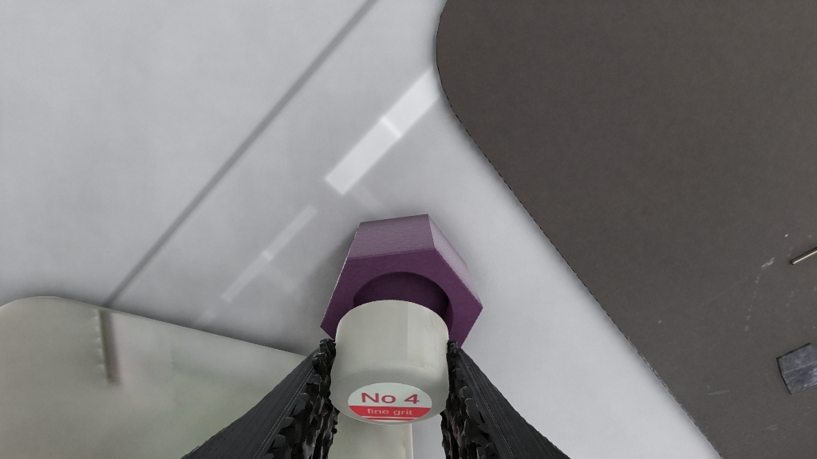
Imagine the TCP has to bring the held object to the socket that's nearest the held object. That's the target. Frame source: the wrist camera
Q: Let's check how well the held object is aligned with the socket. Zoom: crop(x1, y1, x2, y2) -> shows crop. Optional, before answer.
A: crop(290, 189, 560, 459)
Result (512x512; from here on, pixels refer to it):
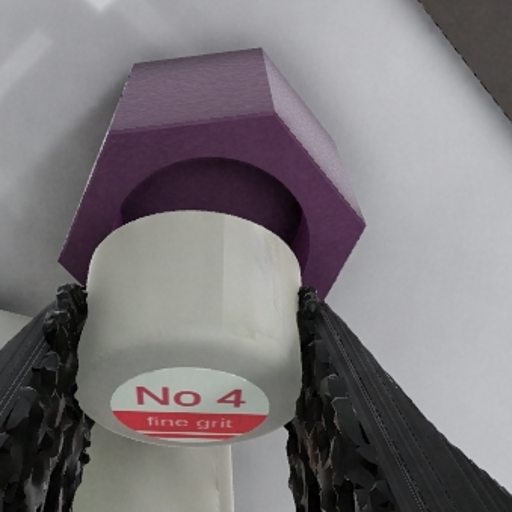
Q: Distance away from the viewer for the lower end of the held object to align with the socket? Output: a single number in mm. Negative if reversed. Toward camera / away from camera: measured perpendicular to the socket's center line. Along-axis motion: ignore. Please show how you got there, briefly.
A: Leading end at (195, 277), socket at (210, 246)
Gap along the axis ≈ 12.1 mm
Pushed straight in, it lands at (197, 231)
Its miss has a component of 14.7 px toward the viewer
Scale that way ≈ 5.29 px/mm
Offset = 14.7 / 5.29 = 2.8 mm
So: 2.8
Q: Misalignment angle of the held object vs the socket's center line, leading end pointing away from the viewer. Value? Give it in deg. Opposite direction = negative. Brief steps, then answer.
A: If it were straight, the held object would be seen about 36° from end-on
It's seen about 56° from end-on
Its back end leans 56 - 36 = 20° away from the viewer, so its leading end points toward the viewer
So: -20
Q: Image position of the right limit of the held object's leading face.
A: (299, 280)
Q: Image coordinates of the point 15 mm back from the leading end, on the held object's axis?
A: (190, 378)
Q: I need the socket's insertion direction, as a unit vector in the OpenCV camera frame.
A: [-0.01, -0.34, 0.94]
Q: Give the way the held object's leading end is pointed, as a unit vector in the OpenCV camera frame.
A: [0.01, -0.63, 0.77]
